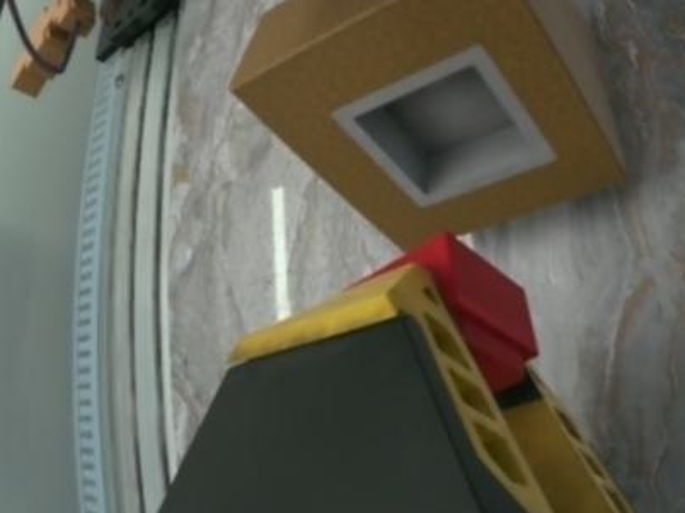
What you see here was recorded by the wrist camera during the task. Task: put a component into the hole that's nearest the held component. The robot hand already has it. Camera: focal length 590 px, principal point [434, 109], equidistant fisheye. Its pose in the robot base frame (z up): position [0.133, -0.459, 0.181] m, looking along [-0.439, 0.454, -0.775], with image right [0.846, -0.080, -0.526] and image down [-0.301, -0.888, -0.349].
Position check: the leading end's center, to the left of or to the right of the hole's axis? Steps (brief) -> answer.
Leading end at [435, 291], hole at [446, 137]
Gap along the axis ≈ 37.7 mm
Pushed straight in, it lands at [441, 173]
Its miss has a component of 3.8 px left
Scale that way ≈ 3.72 px/mm
Offset = 3.8 / 3.72 = 1.0 mm
=> left
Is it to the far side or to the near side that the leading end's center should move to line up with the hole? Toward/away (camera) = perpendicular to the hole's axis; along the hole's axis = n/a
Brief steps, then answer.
Leading end at [435, 291], hole at [446, 137]
Gap along the axis ≈ 37.7 mm
Pushed straight in, it lands at [441, 173]
Its miss has a component of 36.6 px to the far side
Scale that way ≈ 2.53 px/mm
Offset = 36.6 / 2.53 = 14.5 mm
=> near side
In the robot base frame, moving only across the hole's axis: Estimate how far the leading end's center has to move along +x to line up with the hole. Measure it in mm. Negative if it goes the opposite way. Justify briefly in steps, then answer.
Move right ≈ 1.0 mm, along [0.84, -0.13, -0.53]
Move to the far side ≈ -14.4 mm, along [-0.54, -0.35, -0.77]
x: 1.0 × 0.84 + -14.4 × -0.54 = 8.6 mm
=> 8.6
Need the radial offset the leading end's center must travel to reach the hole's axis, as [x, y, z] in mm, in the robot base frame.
[8.6, 4.9, 10.6]
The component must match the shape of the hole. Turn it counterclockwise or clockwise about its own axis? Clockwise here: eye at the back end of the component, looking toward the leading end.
clockwise
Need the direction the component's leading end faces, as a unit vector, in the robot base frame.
[-0.25, 0.89, -0.38]
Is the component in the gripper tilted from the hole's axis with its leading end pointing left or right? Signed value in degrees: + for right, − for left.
-7
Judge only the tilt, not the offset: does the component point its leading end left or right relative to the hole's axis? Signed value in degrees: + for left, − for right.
7
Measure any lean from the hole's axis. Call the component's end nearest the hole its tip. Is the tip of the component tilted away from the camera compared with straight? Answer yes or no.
yes
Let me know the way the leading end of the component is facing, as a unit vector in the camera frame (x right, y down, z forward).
[-0.08, -0.59, 0.81]
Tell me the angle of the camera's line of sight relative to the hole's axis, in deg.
45°
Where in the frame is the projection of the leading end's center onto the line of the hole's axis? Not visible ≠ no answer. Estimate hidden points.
[441, 259]
